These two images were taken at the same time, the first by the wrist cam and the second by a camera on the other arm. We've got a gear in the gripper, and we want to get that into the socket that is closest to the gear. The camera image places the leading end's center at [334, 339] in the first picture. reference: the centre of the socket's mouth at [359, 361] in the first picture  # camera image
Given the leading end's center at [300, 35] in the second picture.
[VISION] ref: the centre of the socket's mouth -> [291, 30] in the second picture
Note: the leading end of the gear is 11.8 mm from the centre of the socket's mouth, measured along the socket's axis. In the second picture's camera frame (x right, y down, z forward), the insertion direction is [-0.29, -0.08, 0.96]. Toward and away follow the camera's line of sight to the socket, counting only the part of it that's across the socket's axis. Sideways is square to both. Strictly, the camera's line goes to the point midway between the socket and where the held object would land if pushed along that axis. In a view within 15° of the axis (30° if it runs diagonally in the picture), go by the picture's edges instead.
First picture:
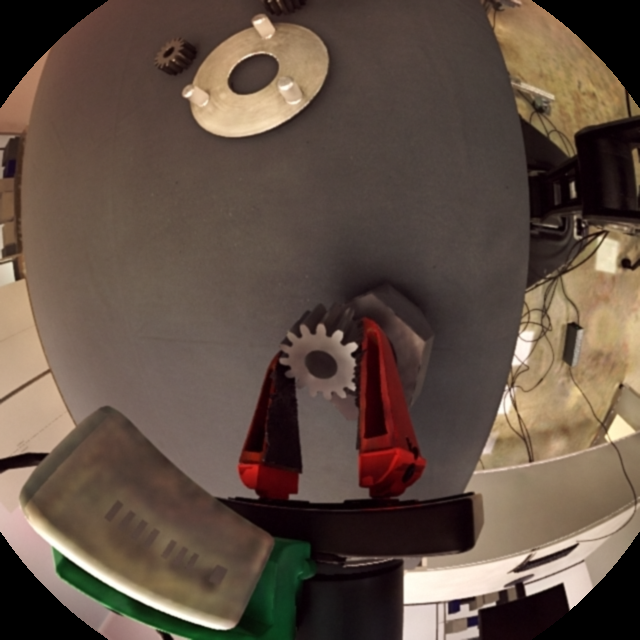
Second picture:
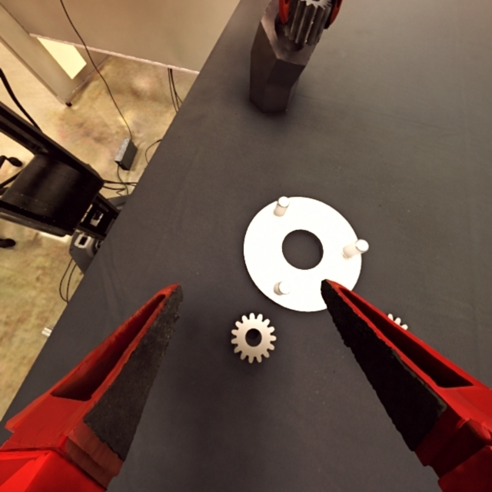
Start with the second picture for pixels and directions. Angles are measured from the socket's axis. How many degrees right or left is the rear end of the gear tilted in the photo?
16° left.

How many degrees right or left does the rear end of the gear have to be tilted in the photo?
16° right.

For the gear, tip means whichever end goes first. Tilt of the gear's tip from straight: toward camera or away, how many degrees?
Toward, 19°

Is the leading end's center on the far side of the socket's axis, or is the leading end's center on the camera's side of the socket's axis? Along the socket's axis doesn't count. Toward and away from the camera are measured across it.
Camera's side

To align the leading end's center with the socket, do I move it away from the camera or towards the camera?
Away

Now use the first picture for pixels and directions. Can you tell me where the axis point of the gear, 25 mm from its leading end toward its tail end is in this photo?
[320, 364]

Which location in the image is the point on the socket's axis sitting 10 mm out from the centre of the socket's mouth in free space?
[352, 364]

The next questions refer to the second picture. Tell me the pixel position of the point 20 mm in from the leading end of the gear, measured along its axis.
[309, 6]

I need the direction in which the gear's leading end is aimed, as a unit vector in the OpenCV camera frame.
[-0.15, 0.33, 0.93]

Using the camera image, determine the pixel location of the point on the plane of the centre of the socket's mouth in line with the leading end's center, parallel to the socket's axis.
[294, 46]

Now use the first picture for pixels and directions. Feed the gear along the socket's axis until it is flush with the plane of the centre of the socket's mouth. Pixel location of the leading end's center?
[344, 336]
